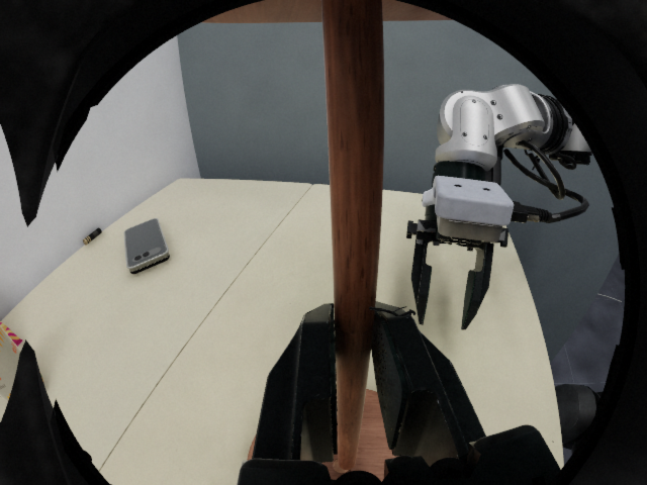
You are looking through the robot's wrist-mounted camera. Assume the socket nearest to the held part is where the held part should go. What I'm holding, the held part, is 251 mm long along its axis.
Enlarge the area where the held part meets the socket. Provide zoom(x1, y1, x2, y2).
zoom(290, 375, 400, 485)
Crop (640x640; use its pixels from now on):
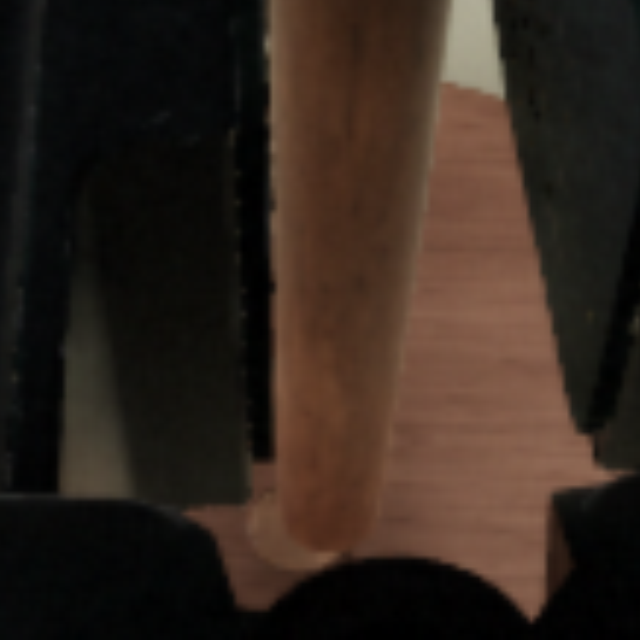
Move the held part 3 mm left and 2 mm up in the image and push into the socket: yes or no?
No. Swing the held part's back end 3° down in the image, pivoting on its leading end. Then make that move, and guide it straight in.
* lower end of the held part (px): (329, 510)
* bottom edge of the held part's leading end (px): (331, 554)
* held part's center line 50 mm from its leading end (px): (339, 375)
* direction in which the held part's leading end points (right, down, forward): [0.05, 0.85, 0.52]
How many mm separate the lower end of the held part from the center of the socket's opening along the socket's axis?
Can't tell exactly when looking along the axis: about 0 to 25 mm. A look from the side would settle it.
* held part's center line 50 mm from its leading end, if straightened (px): (338, 396)
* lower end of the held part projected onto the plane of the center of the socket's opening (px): (327, 537)
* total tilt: 3°
